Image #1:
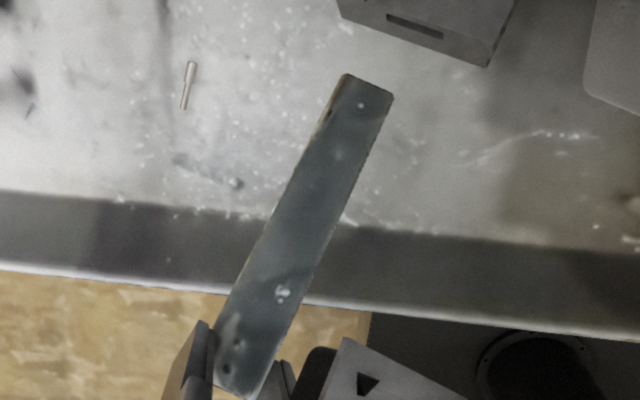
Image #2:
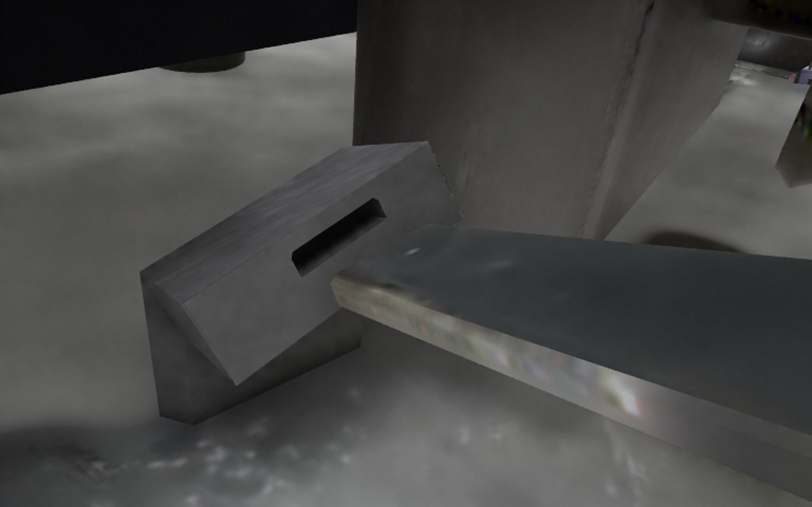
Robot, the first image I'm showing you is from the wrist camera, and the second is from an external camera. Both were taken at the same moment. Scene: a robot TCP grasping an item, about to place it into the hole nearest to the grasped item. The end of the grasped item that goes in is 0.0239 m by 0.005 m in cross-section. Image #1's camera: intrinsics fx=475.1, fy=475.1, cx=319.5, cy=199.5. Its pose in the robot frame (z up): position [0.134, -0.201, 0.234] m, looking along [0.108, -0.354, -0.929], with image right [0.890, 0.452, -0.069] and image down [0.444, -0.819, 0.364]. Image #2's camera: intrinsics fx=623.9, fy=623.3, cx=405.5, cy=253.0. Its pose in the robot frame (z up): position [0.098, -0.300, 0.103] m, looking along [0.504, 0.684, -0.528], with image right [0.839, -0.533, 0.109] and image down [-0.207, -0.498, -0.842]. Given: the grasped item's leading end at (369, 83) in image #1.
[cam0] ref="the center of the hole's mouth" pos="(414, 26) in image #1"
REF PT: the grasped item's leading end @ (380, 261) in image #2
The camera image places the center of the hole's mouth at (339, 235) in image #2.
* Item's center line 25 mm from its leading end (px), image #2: (466, 279)
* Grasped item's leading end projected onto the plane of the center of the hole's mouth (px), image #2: (315, 245)
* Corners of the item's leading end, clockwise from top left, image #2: (324, 278), (423, 222), (431, 246), (335, 303)
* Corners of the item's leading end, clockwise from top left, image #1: (343, 70), (395, 92), (394, 96), (344, 75)

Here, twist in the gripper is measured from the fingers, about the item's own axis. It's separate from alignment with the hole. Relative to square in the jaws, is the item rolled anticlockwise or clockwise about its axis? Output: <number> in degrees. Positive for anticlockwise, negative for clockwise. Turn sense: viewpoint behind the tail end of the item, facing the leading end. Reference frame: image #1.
24

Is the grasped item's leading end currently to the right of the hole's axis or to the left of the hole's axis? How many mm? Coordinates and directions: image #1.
6.2 mm left

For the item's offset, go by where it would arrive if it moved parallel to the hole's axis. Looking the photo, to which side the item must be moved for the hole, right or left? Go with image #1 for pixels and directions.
Right
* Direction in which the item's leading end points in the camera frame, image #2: [-0.54, -0.10, 0.84]
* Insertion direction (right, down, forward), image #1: [0.44, -0.90, 0.05]

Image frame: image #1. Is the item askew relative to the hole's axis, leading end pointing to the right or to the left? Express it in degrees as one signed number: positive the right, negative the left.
-1
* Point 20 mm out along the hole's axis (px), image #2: (384, 244)
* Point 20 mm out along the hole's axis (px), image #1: (392, 70)
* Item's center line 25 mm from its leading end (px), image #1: (342, 139)

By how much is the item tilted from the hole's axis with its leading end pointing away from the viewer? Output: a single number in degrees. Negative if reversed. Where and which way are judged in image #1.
1

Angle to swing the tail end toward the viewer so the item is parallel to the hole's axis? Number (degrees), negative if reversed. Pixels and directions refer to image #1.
-1
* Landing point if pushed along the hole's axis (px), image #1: (400, 20)

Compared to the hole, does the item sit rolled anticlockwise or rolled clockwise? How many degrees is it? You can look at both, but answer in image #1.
7 degrees clockwise
